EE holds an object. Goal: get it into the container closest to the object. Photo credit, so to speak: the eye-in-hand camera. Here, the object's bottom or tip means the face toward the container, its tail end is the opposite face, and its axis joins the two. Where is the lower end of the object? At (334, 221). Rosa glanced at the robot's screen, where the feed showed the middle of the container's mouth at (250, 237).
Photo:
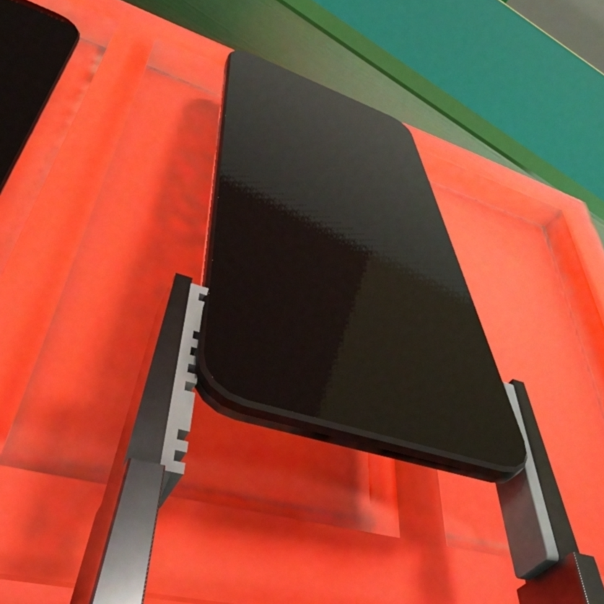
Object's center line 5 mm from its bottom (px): (342, 208)
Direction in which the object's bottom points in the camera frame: [-0.47, 0.75, 0.46]
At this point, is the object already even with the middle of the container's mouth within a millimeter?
No
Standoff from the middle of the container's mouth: 20.0 mm
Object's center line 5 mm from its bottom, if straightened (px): (342, 210)
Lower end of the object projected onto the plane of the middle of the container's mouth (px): (304, 264)
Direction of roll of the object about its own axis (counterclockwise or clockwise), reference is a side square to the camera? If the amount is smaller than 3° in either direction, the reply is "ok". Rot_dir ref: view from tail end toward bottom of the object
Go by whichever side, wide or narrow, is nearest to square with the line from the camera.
Counterclockwise
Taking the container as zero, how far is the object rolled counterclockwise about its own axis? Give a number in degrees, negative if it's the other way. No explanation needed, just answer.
0
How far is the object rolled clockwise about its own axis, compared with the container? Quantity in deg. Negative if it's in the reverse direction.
0
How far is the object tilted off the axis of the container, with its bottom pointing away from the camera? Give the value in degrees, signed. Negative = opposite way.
-8
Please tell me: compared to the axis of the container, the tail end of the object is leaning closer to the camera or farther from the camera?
Farther
